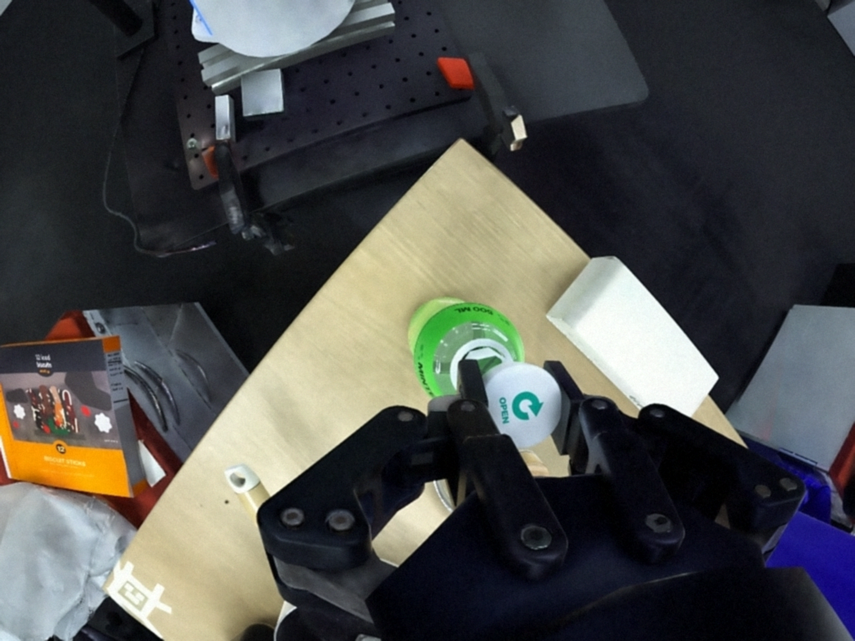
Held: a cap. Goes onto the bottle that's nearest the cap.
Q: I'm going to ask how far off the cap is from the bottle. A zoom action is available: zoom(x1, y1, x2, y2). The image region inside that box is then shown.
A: zoom(410, 330, 560, 480)
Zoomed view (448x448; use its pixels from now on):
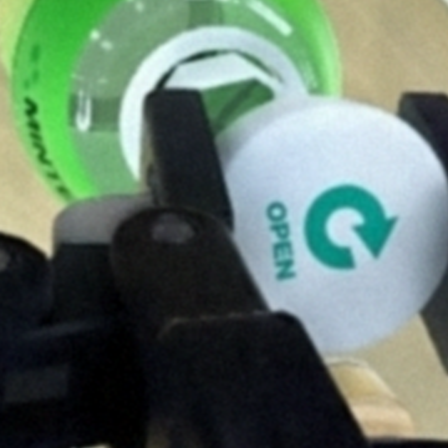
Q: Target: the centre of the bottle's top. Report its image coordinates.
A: (240, 146)
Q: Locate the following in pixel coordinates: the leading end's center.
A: (302, 209)
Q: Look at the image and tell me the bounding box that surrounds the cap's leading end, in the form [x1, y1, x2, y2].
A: [188, 95, 412, 321]
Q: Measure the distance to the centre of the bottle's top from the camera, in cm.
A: 19.7 cm
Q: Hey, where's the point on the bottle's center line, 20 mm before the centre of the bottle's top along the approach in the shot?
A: (270, 176)
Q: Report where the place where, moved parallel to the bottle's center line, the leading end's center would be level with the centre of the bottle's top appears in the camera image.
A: (250, 158)
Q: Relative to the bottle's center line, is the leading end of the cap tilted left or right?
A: right
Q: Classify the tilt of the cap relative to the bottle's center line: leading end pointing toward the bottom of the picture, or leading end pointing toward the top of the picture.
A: down
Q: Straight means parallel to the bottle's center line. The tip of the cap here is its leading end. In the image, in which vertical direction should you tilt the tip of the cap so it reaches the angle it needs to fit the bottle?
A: Up
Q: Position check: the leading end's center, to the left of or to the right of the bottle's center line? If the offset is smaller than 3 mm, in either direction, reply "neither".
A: neither
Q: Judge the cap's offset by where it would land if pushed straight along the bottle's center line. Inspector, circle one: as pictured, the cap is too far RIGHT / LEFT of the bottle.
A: Right
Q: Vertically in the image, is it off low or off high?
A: Low
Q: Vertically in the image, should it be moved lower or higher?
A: Higher
